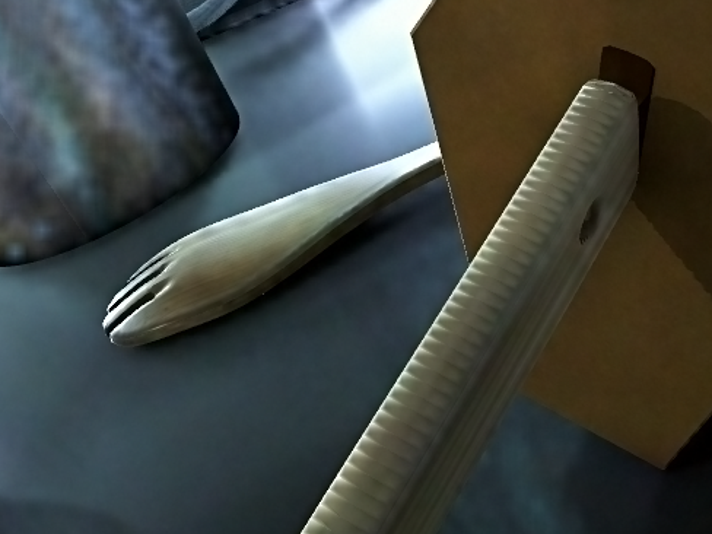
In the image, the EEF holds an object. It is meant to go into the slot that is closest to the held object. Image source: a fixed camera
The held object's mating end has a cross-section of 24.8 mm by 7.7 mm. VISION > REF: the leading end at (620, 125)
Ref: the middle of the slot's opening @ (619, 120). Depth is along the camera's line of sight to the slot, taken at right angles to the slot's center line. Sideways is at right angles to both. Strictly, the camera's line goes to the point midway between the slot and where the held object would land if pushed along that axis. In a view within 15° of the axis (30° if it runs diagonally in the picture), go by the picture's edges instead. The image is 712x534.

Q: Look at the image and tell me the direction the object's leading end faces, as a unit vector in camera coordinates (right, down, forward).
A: [0.50, -0.72, 0.48]
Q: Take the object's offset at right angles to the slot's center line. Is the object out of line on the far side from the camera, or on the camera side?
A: On the camera side, 1.8 mm.
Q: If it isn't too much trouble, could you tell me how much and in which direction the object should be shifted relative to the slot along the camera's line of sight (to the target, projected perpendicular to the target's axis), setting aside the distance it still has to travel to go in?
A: 1.8 mm away from the camera
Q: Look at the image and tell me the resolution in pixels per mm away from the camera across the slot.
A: 4.8
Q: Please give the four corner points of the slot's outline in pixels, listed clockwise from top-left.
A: (602, 41), (656, 62), (635, 191), (587, 171)
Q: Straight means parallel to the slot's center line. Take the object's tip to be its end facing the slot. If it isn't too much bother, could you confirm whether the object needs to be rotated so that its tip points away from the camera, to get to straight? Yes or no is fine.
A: Yes
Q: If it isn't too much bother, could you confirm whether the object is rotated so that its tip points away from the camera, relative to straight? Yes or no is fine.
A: No
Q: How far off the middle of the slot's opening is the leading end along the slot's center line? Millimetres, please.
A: 2.6 mm
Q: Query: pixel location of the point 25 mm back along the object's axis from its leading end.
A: (534, 258)
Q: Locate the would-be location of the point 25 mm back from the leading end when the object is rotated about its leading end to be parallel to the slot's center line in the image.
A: (533, 230)
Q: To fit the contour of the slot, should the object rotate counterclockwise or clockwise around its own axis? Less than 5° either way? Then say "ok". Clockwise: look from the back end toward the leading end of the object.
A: ok
